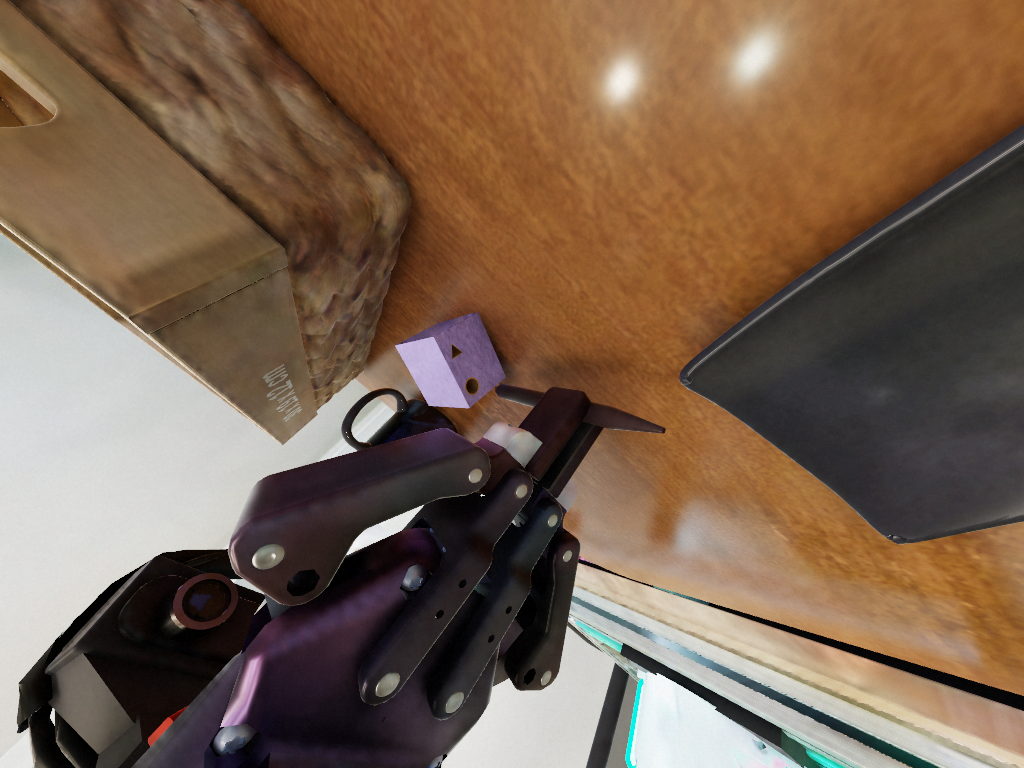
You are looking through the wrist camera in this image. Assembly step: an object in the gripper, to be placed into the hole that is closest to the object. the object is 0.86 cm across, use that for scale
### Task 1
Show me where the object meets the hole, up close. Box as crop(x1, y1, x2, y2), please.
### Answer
crop(440, 350, 550, 460)
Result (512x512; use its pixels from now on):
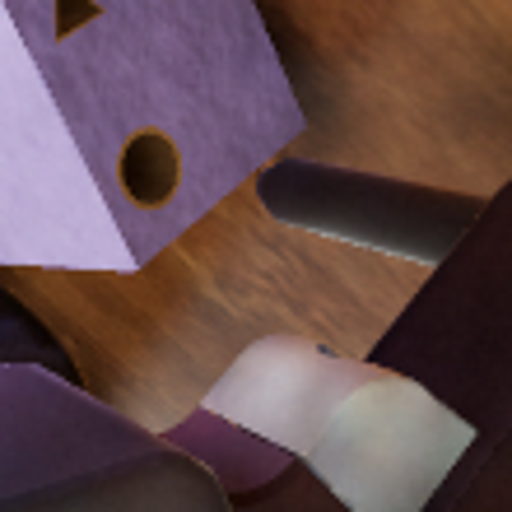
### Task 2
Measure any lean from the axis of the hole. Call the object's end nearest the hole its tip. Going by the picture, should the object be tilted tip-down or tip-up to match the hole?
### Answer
tip-down
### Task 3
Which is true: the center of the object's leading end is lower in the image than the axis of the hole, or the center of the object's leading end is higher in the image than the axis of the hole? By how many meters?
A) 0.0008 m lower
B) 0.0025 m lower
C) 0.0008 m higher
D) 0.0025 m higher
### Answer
B
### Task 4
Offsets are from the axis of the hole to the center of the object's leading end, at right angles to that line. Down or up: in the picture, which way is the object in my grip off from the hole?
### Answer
down
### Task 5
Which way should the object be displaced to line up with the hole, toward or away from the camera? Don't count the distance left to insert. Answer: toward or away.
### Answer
toward
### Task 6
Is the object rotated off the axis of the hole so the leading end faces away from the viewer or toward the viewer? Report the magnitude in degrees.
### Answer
13° away
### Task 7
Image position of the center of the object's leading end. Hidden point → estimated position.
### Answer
x=273, y=186
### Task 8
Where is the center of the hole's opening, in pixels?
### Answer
x=150, y=168
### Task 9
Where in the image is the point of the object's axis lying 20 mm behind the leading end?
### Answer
x=361, y=207
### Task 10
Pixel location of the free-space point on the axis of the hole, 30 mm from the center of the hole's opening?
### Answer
x=310, y=165
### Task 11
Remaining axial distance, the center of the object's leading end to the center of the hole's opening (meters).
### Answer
0.0169 m
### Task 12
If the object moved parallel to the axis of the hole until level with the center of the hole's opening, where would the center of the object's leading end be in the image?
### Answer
x=188, y=186
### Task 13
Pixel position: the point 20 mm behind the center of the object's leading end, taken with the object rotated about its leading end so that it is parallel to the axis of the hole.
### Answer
x=390, y=185
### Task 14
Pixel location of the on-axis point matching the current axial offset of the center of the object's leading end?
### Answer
x=235, y=166
